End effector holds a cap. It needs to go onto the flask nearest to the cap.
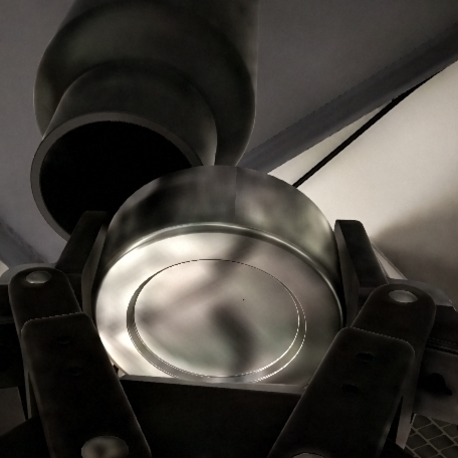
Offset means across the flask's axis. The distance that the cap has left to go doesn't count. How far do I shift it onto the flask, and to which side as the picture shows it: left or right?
28.6 mm to the left
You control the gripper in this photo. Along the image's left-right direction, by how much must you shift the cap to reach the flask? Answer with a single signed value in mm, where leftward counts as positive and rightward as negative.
+28.6 mm
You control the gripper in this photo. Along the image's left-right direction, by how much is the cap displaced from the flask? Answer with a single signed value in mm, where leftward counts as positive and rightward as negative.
-28.6 mm
